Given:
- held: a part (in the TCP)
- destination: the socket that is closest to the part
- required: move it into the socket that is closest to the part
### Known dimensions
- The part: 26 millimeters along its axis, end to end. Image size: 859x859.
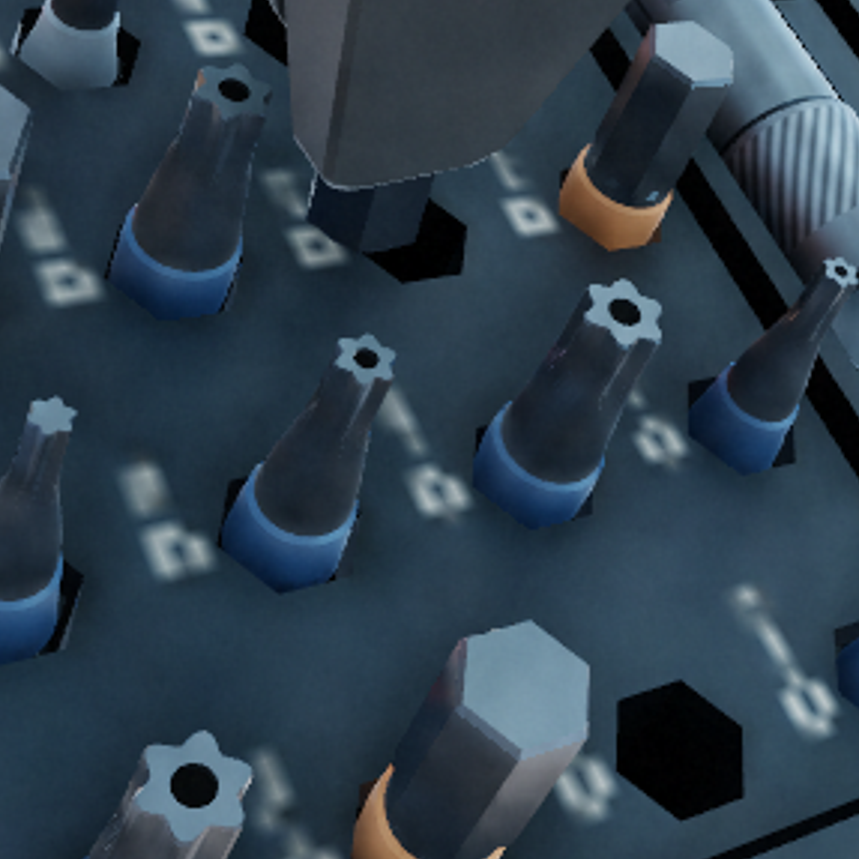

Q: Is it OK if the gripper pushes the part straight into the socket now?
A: No. Tilt the part's back end 5° to the right and 3° nearer to the camera, pivoting on its bottom. Shift the part 3.1 mm to the right and 3.1 mm further from the camera. Then slide it straight in.
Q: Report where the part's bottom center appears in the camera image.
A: (361, 218)
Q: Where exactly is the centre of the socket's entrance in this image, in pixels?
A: (410, 235)
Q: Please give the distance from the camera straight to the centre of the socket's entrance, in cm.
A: 12.3 cm
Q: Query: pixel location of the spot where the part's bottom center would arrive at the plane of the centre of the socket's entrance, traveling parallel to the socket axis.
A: (348, 249)
